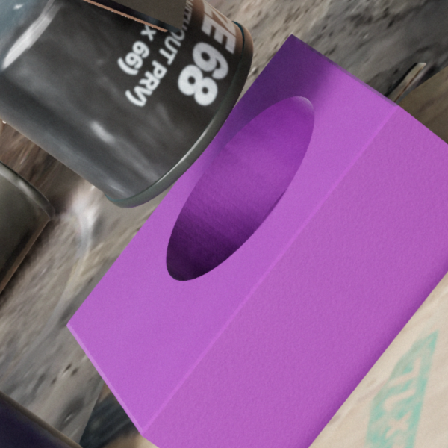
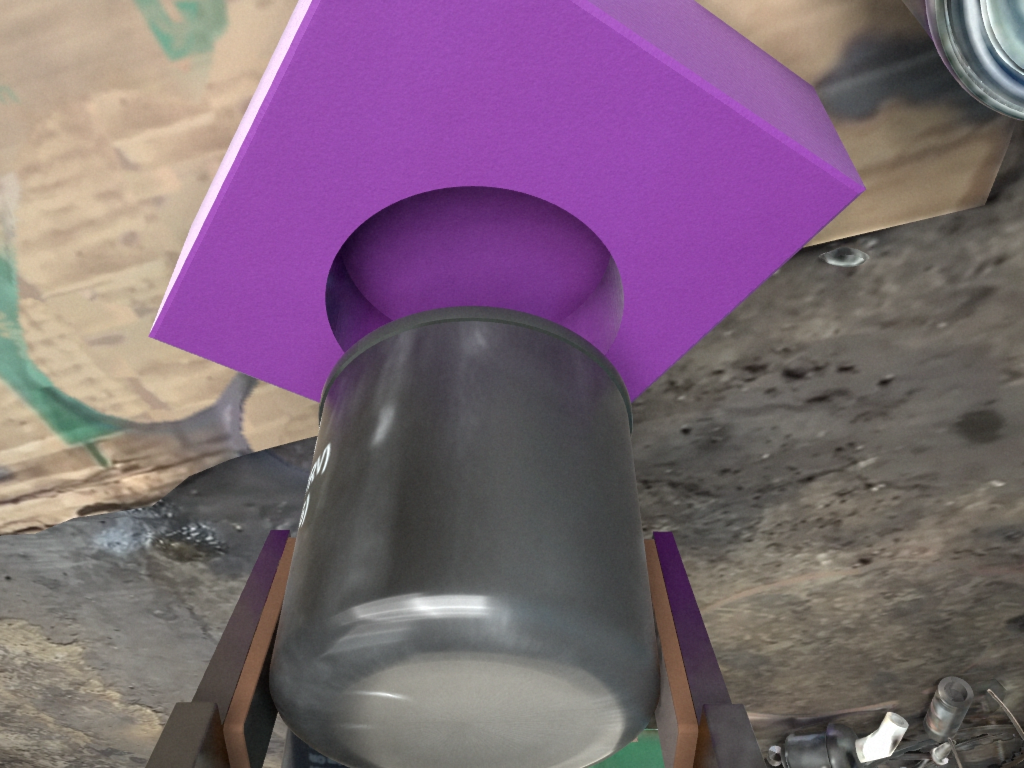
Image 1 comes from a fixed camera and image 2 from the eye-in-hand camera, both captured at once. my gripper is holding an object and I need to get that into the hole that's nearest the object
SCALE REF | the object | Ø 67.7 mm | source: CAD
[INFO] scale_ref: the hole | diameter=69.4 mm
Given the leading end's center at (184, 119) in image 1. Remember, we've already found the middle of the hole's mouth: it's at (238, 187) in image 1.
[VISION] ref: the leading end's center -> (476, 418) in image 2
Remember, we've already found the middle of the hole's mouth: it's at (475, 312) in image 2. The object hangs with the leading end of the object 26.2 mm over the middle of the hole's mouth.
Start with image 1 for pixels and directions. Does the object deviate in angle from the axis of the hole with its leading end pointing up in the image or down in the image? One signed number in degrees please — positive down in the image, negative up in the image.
-1

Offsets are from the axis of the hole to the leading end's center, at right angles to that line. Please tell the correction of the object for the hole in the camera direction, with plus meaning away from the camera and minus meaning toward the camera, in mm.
-4 mm

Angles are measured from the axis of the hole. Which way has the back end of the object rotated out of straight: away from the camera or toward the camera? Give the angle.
Toward the camera, 2°

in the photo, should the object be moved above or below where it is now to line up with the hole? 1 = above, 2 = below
2
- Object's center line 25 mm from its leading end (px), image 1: (122, 74)
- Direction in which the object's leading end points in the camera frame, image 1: [0.76, 0.54, 0.37]
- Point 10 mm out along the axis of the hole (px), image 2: (475, 341)
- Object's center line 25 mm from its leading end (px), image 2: (473, 510)
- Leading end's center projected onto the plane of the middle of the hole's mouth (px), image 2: (477, 337)
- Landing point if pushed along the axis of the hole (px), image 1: (247, 168)
